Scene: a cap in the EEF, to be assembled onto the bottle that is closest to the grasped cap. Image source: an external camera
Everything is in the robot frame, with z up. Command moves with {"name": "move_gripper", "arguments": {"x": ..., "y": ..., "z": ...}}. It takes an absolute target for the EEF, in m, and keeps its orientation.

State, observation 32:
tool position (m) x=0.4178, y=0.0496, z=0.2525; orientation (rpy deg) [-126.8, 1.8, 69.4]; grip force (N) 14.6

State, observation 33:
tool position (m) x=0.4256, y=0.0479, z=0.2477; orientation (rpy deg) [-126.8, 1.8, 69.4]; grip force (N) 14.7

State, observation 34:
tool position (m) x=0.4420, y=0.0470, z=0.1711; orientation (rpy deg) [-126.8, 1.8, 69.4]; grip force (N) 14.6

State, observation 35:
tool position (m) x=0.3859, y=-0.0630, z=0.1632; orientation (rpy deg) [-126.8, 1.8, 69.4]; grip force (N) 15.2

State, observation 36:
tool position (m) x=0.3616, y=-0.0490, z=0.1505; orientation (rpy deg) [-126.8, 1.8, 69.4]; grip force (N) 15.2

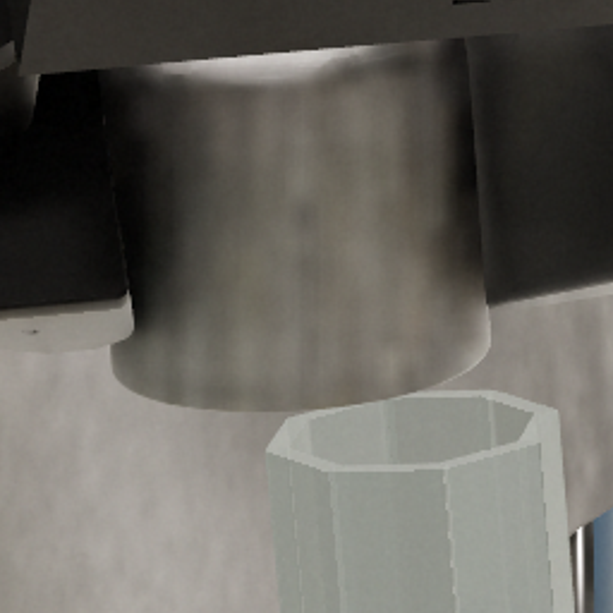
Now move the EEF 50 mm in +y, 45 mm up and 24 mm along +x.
{"name": "move_gripper", "arguments": {"x": 0.3856, "y": 0.0010, "z": 0.1955}}
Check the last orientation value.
[-126.8, 1.8, 69.4]
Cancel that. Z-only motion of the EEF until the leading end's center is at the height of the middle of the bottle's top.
{"name": "move_gripper", "arguments": {"x": 0.3616, "y": -0.0490, "z": 0.1463}}
